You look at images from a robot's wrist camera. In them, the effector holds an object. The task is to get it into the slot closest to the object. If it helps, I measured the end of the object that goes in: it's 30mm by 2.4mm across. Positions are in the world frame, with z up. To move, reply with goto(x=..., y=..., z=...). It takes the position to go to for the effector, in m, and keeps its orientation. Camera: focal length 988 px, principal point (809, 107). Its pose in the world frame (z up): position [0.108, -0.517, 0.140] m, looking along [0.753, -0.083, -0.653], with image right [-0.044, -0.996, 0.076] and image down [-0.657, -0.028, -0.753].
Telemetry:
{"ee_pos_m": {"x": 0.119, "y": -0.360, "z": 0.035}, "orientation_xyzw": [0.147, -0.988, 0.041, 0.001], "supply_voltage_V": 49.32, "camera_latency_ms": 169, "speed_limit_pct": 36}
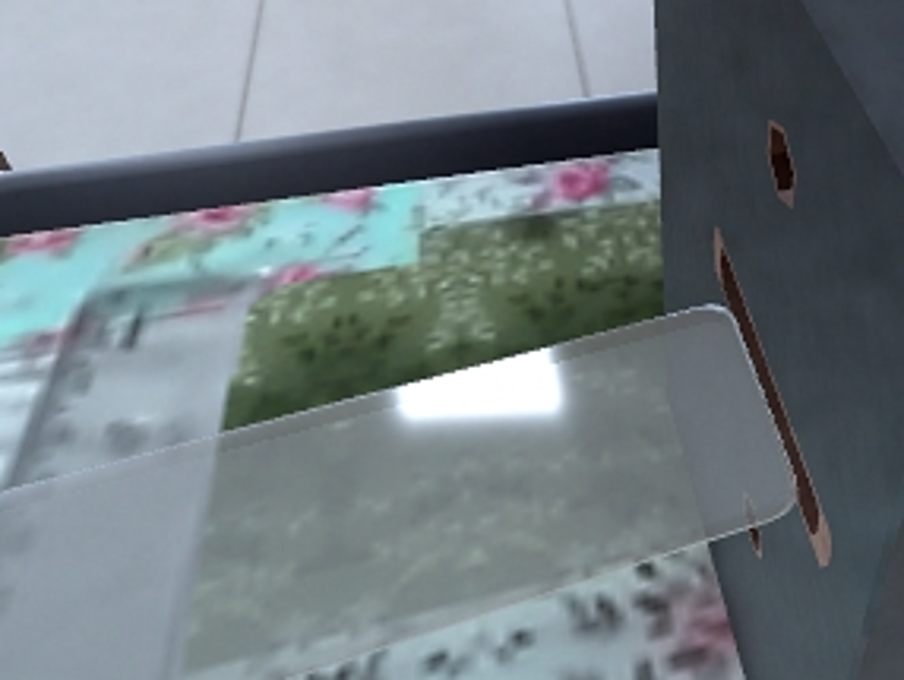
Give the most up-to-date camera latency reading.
169 ms
